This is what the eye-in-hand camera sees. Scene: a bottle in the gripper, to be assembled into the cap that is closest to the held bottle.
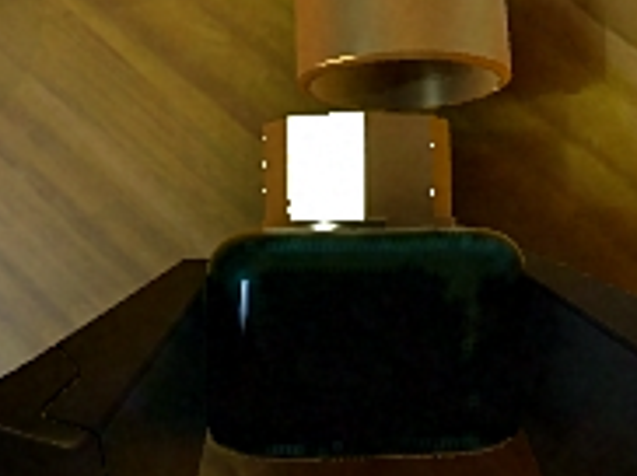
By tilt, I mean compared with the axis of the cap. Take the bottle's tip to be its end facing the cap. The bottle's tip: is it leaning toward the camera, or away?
toward

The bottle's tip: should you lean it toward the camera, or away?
away

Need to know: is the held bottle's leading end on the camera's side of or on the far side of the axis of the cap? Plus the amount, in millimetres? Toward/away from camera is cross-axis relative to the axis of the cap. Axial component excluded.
2.4 mm to the camera's side
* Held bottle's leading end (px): (356, 120)
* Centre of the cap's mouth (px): (404, 86)
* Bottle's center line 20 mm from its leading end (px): (358, 266)
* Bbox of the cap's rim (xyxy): [308, 59, 498, 108]
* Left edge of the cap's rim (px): (308, 89)
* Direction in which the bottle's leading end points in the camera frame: [0.00, -0.99, 0.10]
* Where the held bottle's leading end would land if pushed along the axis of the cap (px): (355, 83)
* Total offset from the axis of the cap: 7.2 mm
